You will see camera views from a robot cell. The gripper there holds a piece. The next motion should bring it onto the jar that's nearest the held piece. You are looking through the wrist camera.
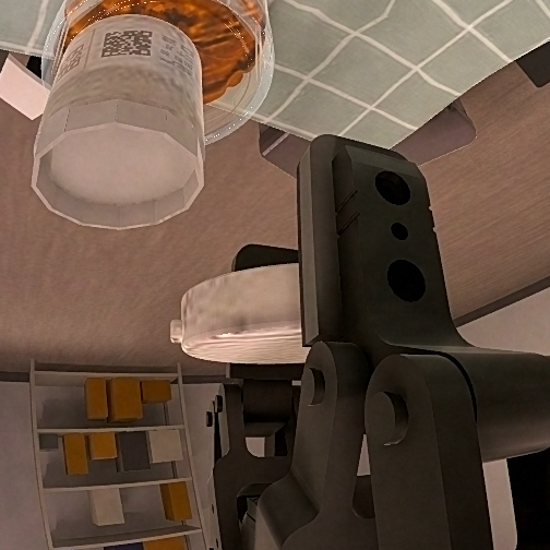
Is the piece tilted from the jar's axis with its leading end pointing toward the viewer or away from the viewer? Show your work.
Leading end at (304, 301)
10 mm back along its center line: (307, 345)
If it were straight, that would be at (312, 344)
The difference has a component of 1.6 px away from the viewer
At about 1.46 px/mm, that's 1.6 / 1.46 = 1.1 mm
Its tail end leans asin(1.1 / 10) = 6° that way, so its leading end points toward the viewer
Final answer: Toward
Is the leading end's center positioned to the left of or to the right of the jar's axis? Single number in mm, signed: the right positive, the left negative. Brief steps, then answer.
Leading end at (304, 301), jar at (116, 184)
Gap along the axis ≈ 40.3 mm
Pushed straight on, it lands at (281, 157)
Its miss has a component of 167.5 px to the right
Scale that way ≈ 3.75 px/mm
Offset = 167.5 / 3.75 = 44.7 mm
Final answer: +44.7
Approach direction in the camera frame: [-0.21, -0.92, 0.34]
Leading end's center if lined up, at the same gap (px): (113, 330)
